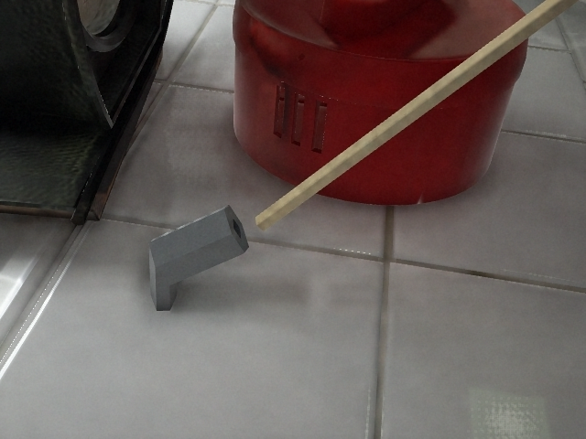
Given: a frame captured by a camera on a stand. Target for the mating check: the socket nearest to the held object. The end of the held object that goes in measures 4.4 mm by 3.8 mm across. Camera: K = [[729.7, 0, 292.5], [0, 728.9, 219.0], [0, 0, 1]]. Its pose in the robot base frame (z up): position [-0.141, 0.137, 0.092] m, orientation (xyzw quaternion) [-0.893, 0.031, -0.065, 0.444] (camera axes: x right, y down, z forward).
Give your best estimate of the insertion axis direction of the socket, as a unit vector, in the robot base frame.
[-0.87, 0.00, -0.50]
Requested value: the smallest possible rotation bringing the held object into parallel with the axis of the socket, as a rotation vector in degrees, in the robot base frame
[0, 15, 0]
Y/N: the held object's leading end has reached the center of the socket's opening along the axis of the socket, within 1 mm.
no
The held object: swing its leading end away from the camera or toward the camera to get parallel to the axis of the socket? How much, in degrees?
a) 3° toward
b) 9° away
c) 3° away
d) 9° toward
d
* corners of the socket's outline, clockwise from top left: [232, 217], [240, 228], [241, 239], [233, 228]
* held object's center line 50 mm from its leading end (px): [391, 127]
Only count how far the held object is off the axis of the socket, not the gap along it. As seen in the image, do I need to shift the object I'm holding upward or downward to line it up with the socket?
upward
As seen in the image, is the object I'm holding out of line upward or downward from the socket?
downward
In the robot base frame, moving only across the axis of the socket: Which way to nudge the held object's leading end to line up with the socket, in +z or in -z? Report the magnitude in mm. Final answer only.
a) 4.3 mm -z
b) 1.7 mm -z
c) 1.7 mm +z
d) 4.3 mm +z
c
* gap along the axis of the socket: 6.9 mm
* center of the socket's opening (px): [236, 228]
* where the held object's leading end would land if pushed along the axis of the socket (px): [239, 232]
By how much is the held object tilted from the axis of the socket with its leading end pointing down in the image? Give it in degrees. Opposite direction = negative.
12
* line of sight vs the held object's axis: 69°
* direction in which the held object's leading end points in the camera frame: [-0.76, 0.56, 0.32]
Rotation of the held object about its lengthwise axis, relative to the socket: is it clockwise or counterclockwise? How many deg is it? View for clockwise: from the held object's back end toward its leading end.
Hard to tell from this view: probably between 18° clockwise and 15° counterclockwise. A closer look or another angle would help.
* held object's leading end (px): [259, 224]
